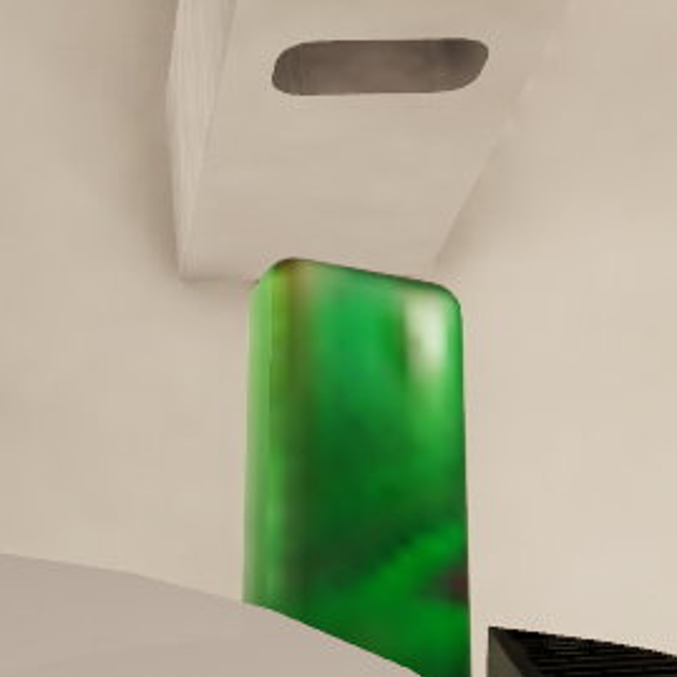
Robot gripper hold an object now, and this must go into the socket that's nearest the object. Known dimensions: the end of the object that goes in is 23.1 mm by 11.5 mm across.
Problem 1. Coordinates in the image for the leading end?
(355,281)
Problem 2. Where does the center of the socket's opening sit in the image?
(379,67)
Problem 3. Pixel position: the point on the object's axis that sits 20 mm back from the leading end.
(353,448)
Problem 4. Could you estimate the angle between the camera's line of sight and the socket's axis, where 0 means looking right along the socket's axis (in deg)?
62
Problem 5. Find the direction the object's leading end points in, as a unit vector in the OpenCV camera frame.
[0.03, -0.92, 0.38]
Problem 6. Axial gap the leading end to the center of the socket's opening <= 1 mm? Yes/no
No
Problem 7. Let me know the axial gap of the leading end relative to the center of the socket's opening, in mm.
23.6
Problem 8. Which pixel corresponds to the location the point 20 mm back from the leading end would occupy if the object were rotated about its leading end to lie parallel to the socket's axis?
(375,456)
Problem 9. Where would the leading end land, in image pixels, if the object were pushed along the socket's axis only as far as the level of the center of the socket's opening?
(334,86)
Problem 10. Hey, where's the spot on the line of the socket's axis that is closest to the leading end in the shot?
(403,265)
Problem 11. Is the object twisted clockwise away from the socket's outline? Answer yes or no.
Yes
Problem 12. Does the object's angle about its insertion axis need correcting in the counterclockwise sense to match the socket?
Yes.
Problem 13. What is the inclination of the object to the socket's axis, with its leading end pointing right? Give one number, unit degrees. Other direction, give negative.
6
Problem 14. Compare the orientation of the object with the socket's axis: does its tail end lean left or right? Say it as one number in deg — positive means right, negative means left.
-6
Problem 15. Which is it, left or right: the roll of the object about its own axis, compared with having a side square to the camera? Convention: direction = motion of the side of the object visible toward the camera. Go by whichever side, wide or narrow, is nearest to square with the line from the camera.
Right
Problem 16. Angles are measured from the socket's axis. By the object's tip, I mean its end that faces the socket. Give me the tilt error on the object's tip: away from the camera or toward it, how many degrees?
Away from the camera, 8°
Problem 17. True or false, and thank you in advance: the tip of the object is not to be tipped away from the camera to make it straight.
True
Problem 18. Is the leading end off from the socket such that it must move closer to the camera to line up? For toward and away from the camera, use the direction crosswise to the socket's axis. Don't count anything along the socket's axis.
Yes
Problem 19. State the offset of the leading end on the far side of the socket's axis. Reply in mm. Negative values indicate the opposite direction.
3.0
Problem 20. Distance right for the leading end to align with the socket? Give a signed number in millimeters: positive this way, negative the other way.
5.3
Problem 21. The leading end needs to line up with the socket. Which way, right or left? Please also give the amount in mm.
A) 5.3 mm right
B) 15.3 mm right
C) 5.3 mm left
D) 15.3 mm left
A
